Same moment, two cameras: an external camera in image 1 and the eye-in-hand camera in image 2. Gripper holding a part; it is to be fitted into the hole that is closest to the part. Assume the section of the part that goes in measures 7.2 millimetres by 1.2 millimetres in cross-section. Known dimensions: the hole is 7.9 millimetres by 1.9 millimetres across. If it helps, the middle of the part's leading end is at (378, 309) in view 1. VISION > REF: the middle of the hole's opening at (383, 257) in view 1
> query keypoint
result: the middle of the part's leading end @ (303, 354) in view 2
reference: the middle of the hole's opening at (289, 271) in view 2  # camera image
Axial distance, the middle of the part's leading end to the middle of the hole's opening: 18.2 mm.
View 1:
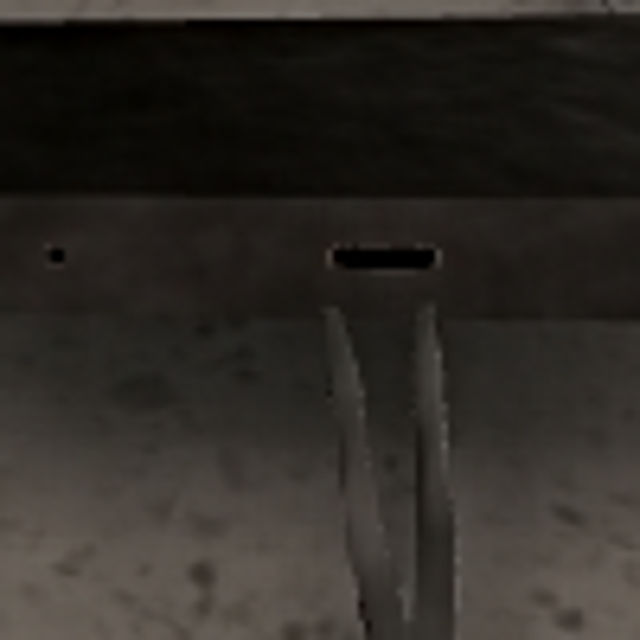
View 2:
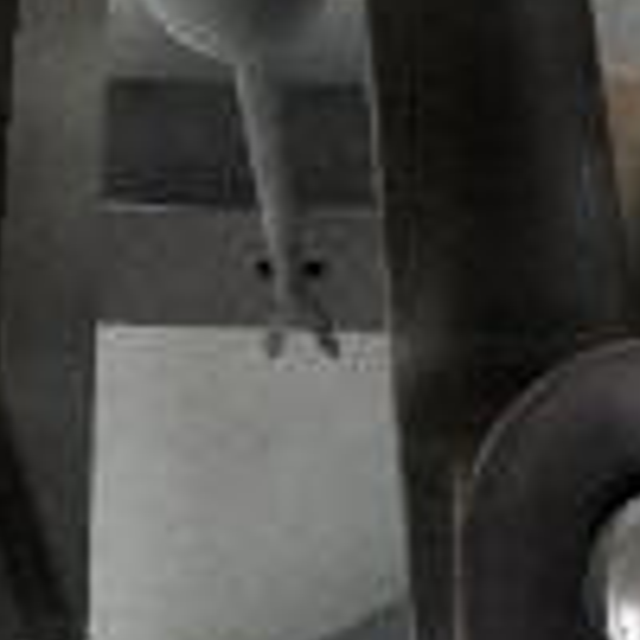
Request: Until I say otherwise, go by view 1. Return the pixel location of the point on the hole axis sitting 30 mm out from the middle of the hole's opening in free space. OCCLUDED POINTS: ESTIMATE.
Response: (409, 501)
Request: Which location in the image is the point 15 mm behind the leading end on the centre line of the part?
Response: (395, 477)
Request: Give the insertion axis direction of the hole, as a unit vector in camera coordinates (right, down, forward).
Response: [0.15, -0.40, 0.90]
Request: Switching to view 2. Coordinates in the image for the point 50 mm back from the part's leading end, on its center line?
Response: (288, 268)
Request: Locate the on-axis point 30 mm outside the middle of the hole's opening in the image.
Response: (287, 281)
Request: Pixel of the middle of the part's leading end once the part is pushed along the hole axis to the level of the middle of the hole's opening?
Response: (303, 344)
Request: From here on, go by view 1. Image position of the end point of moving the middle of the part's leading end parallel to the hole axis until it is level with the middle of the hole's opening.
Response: (366, 180)
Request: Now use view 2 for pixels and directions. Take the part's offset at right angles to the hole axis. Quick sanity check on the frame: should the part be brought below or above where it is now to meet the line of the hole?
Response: Above
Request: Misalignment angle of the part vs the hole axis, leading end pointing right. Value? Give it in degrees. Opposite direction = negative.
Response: 1
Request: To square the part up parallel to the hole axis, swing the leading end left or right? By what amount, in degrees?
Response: left, 1°
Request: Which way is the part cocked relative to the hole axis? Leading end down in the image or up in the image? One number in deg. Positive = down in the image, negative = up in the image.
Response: 10
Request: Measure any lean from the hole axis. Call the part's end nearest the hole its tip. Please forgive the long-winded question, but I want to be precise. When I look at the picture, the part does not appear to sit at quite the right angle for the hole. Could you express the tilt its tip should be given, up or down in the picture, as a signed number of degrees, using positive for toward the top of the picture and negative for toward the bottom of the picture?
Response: +10°
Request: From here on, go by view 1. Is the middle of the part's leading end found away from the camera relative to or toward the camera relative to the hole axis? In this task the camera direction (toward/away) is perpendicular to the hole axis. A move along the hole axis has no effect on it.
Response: toward
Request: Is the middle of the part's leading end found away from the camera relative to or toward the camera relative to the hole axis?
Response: toward
